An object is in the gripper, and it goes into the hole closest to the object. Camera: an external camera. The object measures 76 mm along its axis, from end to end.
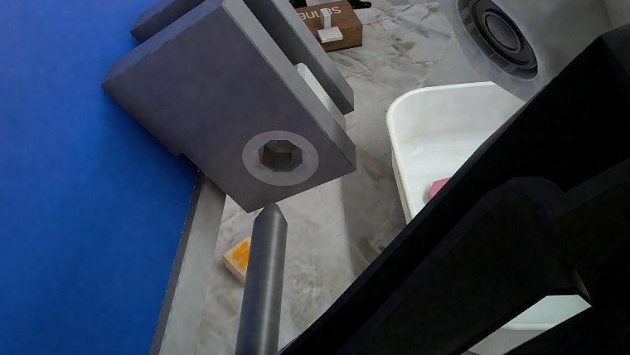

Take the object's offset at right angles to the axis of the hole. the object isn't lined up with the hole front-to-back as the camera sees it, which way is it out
back, away from the camera
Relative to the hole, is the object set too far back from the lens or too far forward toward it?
Too far back from the lens, 8.0 mm.
